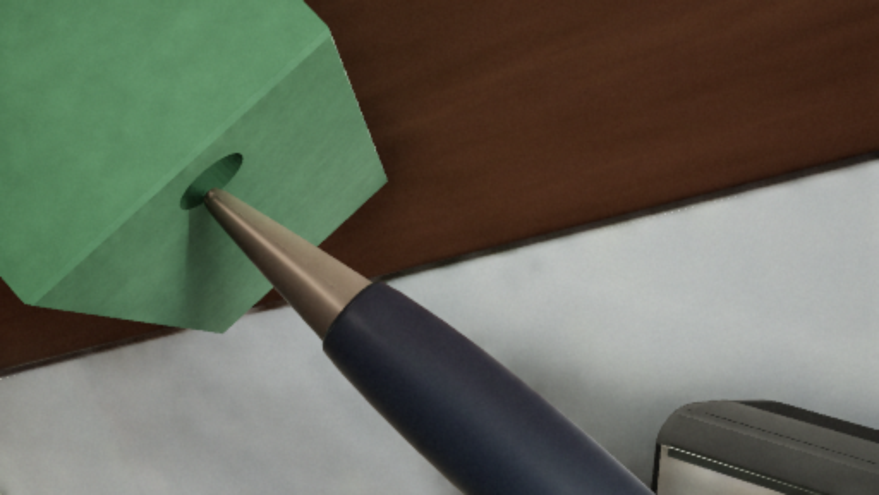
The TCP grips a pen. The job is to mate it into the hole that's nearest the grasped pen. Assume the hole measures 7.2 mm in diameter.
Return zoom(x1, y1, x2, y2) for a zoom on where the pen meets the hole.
zoom(90, 95, 490, 495)
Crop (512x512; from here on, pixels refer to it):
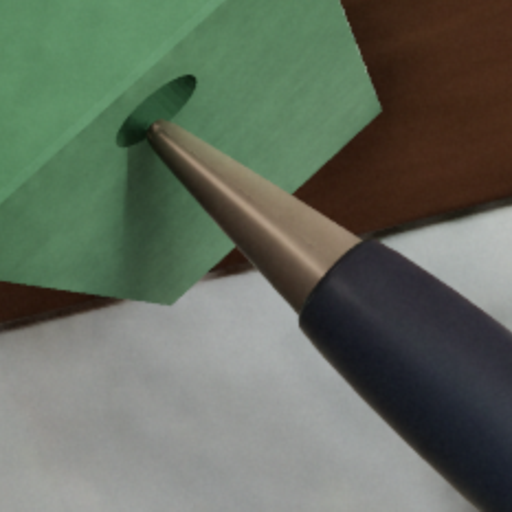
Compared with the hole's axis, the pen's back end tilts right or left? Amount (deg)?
6 deg right
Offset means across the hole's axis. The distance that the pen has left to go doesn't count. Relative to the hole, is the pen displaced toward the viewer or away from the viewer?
Toward the viewer
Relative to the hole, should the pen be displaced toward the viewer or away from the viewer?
Away from the viewer
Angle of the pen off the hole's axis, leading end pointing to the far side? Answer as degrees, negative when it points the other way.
+2
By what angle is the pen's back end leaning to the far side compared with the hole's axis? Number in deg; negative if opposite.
-2
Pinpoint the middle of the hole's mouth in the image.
(156, 111)
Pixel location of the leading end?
(151, 125)
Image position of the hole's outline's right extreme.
(195, 77)
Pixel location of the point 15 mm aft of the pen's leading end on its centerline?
(312, 266)
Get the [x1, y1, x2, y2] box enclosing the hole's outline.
[115, 74, 196, 147]
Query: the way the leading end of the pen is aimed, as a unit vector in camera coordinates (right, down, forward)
[-0.76, -0.64, 0.13]
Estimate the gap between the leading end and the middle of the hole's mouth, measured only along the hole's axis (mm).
0.9
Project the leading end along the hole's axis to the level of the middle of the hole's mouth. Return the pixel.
(142, 116)
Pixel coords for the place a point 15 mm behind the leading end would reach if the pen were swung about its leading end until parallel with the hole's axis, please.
(297, 283)
